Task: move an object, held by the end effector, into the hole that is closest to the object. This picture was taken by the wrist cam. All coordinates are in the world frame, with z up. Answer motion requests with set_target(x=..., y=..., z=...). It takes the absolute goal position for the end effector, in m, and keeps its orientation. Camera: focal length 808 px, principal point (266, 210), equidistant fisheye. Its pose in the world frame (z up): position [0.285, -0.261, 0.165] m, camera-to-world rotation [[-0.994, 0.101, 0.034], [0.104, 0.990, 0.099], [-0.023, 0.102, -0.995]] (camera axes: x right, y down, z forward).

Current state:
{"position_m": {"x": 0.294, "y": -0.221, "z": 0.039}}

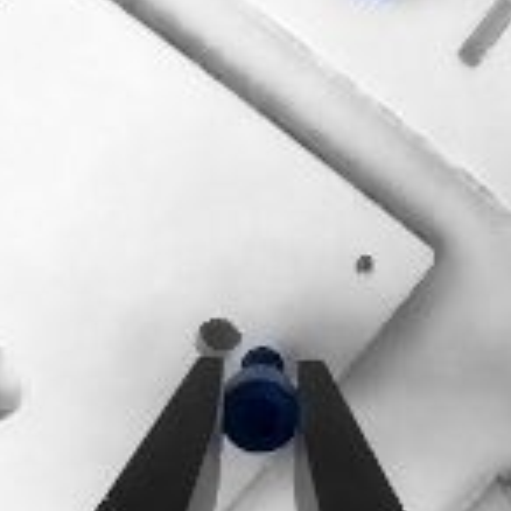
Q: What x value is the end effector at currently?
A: 0.294
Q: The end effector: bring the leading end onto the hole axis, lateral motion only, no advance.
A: set_target(x=0.302, y=-0.225, z=0.039)
